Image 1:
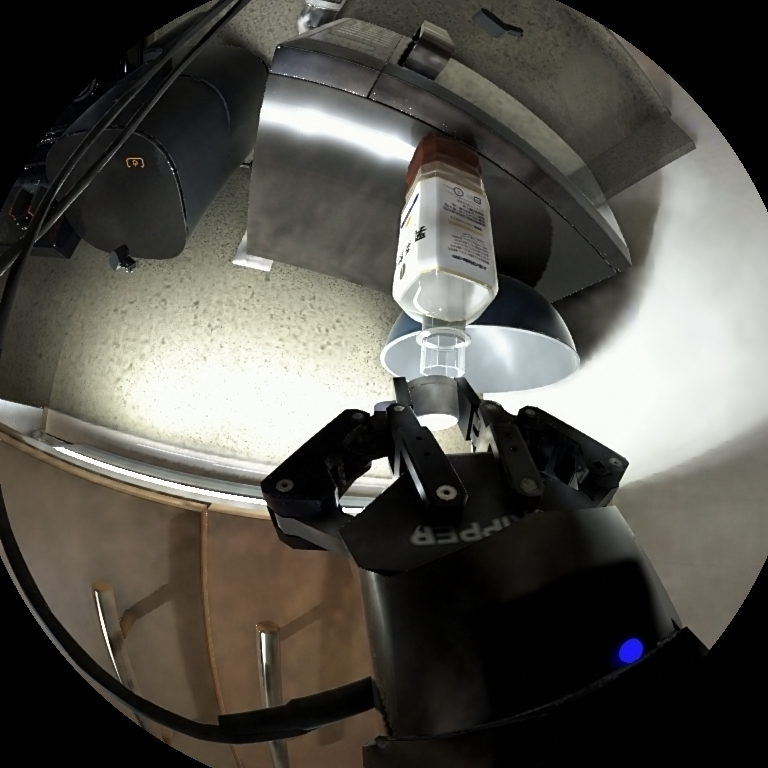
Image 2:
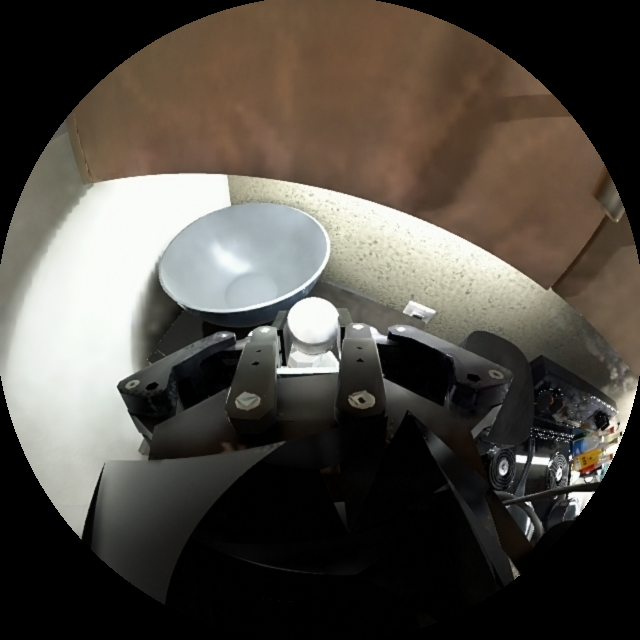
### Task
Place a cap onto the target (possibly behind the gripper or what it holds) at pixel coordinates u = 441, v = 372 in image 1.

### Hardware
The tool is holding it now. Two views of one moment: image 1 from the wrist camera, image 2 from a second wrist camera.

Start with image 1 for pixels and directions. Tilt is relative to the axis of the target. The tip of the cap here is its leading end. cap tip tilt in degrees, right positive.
-9
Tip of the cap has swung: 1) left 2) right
1
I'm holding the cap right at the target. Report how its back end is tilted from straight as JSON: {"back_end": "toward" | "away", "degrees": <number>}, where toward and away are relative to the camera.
{"back_end": "toward", "degrees": 12}
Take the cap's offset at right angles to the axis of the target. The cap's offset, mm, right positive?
-6.2 mm
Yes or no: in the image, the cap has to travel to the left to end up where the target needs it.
No
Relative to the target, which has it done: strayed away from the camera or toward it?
away
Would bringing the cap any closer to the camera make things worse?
No
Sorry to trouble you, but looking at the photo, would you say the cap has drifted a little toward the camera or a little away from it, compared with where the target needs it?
away
